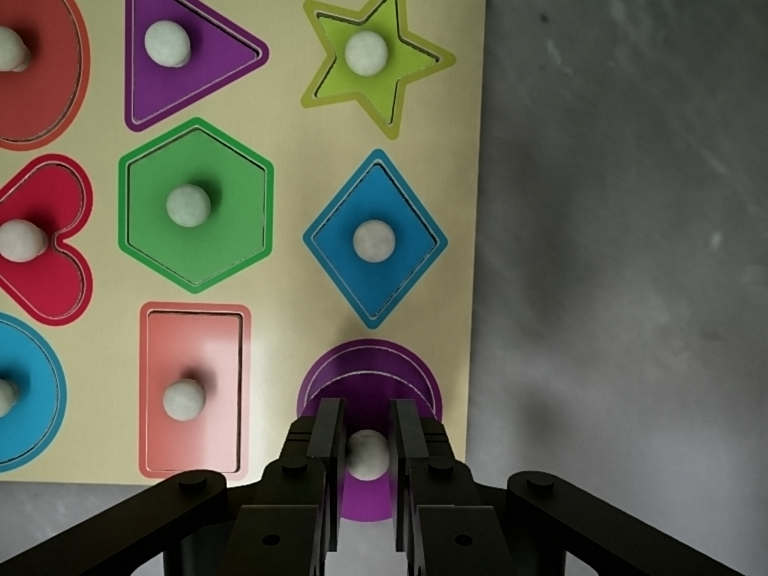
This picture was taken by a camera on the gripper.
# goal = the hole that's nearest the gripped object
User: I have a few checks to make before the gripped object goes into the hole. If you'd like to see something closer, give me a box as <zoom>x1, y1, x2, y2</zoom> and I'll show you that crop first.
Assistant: <zoom>190, 276, 490, 576</zoom>
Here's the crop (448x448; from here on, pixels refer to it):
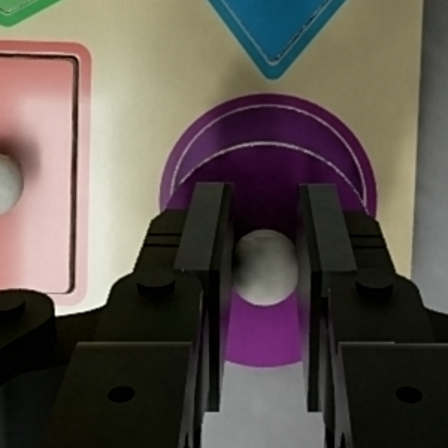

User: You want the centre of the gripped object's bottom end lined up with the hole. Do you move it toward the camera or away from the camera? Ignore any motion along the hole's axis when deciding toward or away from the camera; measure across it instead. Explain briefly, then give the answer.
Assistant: Leading end at (265, 251), hole at (268, 201)
Gap along the axis ≈ 26.5 mm
Pushed straight in, it lands at (267, 211)
Its miss has a component of 9.6 px away from the camera
Scale that way ≈ 4.38 px/mm
Offset = 9.6 / 4.38 = 2.2 mm
Final answer: toward

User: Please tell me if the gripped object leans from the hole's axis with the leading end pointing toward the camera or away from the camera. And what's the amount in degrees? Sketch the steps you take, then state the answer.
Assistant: If it were straight, the gripped object would be seen about 19° from end-on
It's seen about 14° from end-on
Its tail end leans 19 - 14 = 5° toward the camera, so its leading end points away from the camera
Final answer: 5° away
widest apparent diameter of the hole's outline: 193 px
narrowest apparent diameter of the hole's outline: 187 px
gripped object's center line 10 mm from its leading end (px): (264, 265)
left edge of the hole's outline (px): (171, 195)
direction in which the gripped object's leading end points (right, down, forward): [-0.02, 0.02, 1.00]
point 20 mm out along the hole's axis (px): (266, 229)
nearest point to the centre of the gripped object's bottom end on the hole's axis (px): (265, 240)
